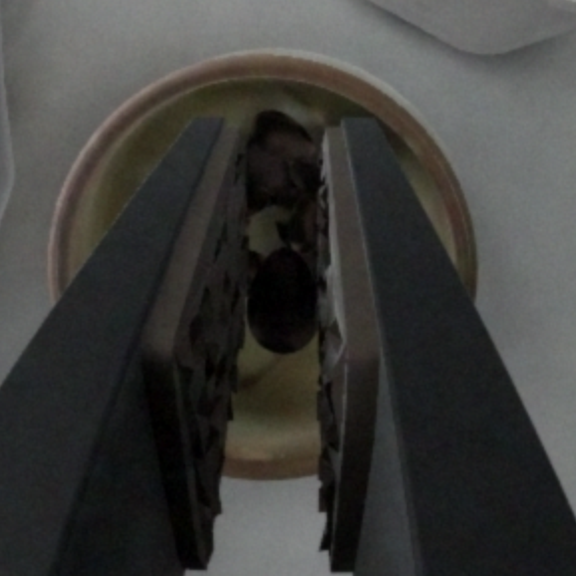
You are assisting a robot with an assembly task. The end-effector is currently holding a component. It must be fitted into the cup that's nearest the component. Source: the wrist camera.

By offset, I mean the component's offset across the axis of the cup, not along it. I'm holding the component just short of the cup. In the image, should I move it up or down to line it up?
up
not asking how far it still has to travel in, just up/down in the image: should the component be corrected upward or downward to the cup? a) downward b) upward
b
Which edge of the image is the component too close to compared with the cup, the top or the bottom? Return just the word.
bottom
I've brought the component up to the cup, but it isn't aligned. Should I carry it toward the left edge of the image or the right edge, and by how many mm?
The left edge, 4.2 mm
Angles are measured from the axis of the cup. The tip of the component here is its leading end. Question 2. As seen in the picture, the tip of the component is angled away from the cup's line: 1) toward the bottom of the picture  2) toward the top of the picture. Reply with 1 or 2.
1
